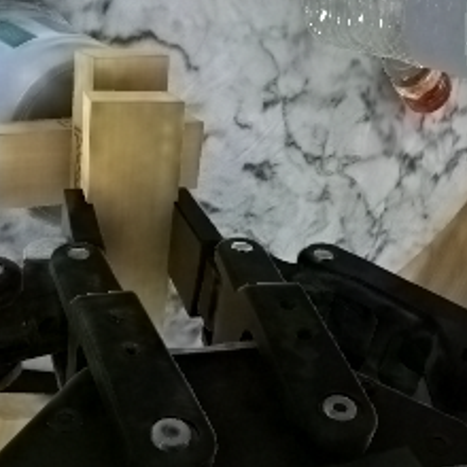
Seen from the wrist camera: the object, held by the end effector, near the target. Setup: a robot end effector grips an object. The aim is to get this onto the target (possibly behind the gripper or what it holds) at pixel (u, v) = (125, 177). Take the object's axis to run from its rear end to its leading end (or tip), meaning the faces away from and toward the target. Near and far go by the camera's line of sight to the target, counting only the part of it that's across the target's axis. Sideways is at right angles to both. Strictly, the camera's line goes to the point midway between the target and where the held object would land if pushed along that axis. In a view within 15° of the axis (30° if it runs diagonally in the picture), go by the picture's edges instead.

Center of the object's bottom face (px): (121, 215)
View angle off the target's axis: 33°
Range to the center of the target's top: 17.8 cm
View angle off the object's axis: 25°
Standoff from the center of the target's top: 6.9 mm
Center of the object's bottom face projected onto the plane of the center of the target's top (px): (111, 206)
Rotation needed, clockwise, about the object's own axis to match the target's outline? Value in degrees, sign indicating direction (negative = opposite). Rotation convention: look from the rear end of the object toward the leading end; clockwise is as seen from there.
0
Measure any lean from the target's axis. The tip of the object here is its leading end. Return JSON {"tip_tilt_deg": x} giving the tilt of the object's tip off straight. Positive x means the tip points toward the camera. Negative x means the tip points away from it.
{"tip_tilt_deg": -12}
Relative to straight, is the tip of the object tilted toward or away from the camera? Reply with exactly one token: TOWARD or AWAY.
AWAY
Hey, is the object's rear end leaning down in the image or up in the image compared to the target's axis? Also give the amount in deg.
9° down
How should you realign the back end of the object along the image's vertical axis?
Tilt it up
